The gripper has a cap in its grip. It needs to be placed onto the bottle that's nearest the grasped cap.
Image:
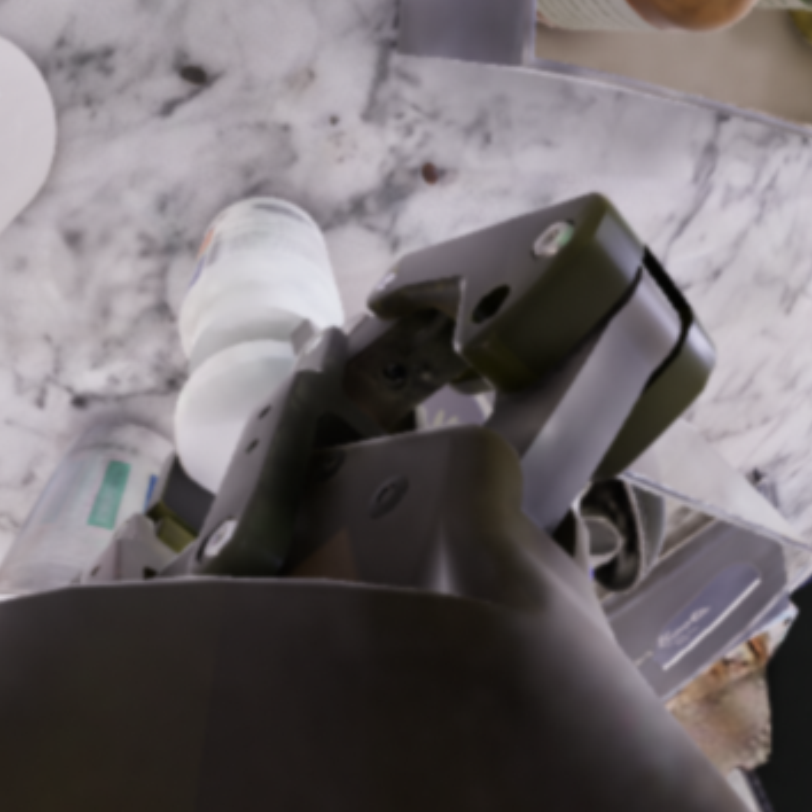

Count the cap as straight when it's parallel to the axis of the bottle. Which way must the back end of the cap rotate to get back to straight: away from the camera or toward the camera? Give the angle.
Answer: Away from the camera, 7°
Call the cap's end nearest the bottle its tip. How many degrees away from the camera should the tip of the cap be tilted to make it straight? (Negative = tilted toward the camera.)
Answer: -7°
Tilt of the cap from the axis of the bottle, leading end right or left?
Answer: Left
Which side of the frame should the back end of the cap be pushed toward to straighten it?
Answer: Left
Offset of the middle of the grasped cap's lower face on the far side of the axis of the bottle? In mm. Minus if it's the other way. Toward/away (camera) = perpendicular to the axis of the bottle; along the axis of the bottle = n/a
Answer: 8.7
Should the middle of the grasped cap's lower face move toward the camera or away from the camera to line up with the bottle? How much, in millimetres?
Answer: Toward, 8.7 mm
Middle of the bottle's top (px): (261, 371)
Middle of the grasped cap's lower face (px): (261, 418)
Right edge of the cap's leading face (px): (345, 412)
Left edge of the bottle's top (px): (188, 370)
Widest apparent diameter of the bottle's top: 145 px
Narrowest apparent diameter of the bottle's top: 123 px
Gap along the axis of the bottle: 10.3 mm
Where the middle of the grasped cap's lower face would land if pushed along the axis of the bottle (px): (261, 397)
